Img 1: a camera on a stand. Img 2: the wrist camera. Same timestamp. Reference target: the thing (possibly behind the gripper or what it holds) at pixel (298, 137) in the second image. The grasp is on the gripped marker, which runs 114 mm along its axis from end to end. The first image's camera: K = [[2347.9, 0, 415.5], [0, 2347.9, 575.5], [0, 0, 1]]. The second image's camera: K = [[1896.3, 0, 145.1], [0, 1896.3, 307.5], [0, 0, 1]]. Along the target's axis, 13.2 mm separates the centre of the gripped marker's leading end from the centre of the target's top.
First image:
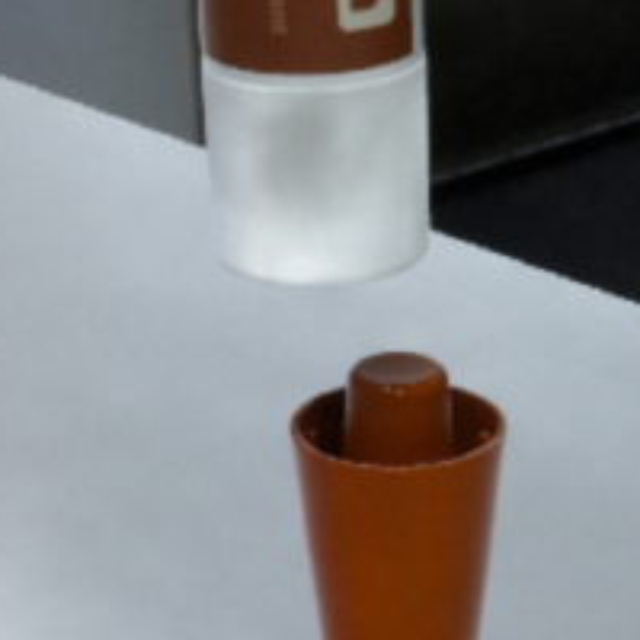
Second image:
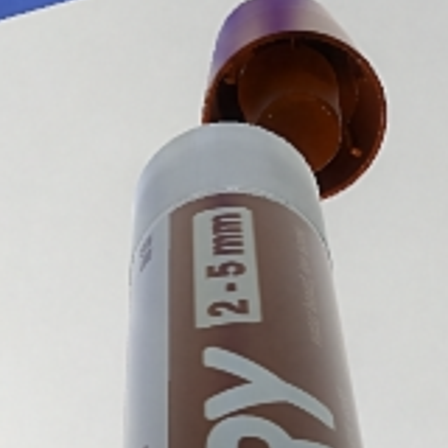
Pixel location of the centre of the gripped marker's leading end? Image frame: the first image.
(322, 247)
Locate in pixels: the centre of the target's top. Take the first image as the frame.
(397, 368)
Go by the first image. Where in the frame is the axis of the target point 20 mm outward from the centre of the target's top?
(394, 146)
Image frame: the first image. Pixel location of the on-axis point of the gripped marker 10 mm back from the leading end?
(316, 130)
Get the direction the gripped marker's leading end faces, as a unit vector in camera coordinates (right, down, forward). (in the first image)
[0.02, 0.87, 0.49]
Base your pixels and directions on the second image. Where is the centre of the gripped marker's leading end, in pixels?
(226, 208)
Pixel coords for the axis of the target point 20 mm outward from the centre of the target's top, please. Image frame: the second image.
(317, 213)
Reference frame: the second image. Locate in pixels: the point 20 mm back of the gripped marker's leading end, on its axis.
(232, 299)
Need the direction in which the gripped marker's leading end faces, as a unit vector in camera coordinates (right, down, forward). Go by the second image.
[0.01, -0.44, 0.90]
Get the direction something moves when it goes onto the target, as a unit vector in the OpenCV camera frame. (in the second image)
[-0.01, -0.42, 0.91]
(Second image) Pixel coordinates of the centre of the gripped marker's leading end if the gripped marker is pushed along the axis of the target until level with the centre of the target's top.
(220, 159)
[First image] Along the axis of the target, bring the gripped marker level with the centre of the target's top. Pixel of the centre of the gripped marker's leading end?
(326, 394)
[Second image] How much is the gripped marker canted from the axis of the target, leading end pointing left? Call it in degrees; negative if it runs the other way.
-1
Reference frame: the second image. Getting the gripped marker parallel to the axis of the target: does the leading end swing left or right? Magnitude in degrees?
Left, 1°
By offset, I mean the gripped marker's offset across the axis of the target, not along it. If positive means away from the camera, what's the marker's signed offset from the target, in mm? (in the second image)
+1 mm
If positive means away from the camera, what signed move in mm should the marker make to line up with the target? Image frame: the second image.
-1 mm
